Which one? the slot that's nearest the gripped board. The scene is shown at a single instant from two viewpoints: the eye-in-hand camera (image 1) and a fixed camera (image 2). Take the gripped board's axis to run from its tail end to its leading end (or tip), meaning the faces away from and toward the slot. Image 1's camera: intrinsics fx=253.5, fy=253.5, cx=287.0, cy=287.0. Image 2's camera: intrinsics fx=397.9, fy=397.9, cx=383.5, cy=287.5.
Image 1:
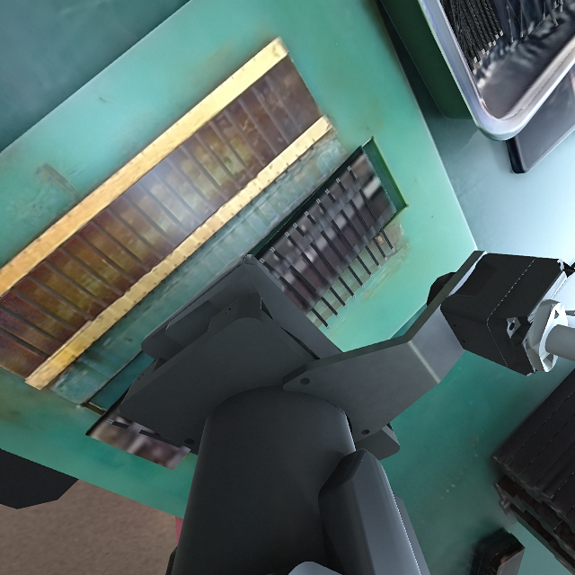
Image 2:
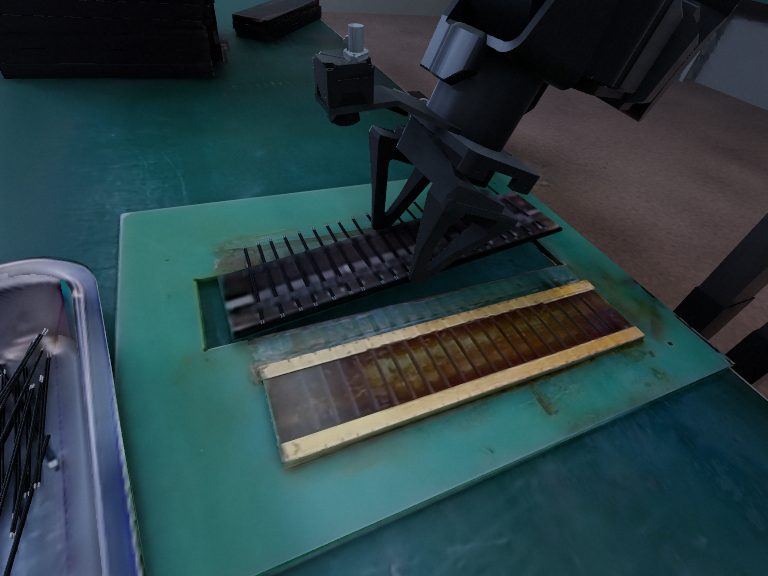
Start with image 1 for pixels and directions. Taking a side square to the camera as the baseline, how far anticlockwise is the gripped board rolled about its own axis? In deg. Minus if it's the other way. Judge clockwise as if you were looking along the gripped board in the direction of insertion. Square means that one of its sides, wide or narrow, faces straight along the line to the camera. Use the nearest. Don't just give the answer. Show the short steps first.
Across its leading end, its midline runs from (133, 451) to (377, 180)
Square to the camera, that would run from (163, 460) to (363, 158)
So it's rolled about 10° clockwise
Final answer: -10
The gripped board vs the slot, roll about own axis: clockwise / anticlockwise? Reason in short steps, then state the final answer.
Across its leading end, its midline runs from (133, 451) to (377, 180)
Matched to the slot, that would run from (127, 448) to (380, 184)
So it's rolled about 2° anticlockwise
Final answer: anticlockwise
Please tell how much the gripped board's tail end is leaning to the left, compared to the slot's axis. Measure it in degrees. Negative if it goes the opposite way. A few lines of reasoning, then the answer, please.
Leading end at (269, 300)
10 mm back along its center line: (274, 303)
If it were straight, that would be at (273, 304)
The difference has a component of 1.5 px to the right
At about 1.36 px/mm, that's 1.5 / 1.36 = 1.1 mm
Its tail end leans asin(1.1 / 10) = 6° that way, so its leading end points to the left
Final answer: -6
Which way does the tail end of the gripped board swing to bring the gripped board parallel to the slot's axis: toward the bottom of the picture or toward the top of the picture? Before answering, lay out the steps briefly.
Leading end at (269, 300)
10 mm back along its center line: (274, 303)
If it were straight, that would be at (273, 304)
The difference has a component of 0.6 px toward the top of the picture
At about 1.33 px/mm, that's 0.6 / 1.33 = 0.5 mm
Its tail end leans asin(0.5 / 10) = 3° that way, so its leading end points toward the bottom of the picture
Final answer: down
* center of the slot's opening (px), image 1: (264, 293)
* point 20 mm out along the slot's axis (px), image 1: (270, 301)
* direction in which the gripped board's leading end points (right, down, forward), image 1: [-0.43, -0.20, 0.88]
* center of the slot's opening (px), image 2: (396, 270)
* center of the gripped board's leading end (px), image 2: (400, 253)
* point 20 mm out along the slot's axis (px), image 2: (399, 252)
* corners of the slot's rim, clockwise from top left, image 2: (195, 279), (516, 220), (562, 263), (205, 350)
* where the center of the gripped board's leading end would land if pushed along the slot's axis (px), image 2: (397, 271)
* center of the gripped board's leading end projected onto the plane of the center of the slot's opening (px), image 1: (263, 293)
